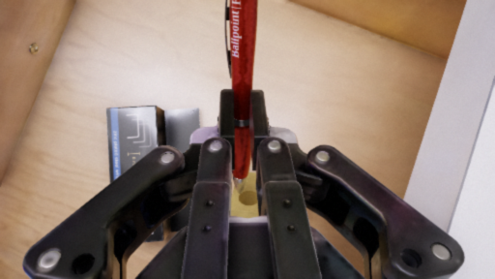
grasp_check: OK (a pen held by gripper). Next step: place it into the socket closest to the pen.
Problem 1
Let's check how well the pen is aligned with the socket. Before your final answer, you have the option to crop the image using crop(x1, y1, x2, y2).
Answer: crop(180, 120, 280, 220)
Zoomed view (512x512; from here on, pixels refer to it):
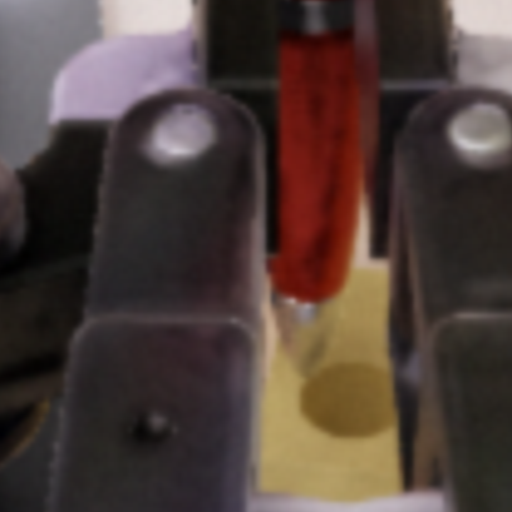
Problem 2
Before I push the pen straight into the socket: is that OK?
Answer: No. Tilt the pen's tail end 2° further from the camera, pivoting on its leading end. Move the pen 0.6 cm to the right and 0.3 cm nearer to the camera. Then push it straight in.
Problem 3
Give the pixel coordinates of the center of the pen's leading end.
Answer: [307, 369]
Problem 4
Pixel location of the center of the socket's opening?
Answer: [352, 399]
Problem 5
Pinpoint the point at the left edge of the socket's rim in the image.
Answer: [297, 398]
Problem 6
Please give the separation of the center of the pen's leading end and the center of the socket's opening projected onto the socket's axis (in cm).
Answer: 0.3
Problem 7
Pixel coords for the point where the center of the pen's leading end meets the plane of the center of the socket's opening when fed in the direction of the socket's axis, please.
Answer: [307, 384]
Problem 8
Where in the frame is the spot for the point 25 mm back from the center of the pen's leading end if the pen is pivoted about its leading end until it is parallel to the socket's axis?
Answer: [307, 206]
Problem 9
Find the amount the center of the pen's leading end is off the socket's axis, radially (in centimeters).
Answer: 0.6
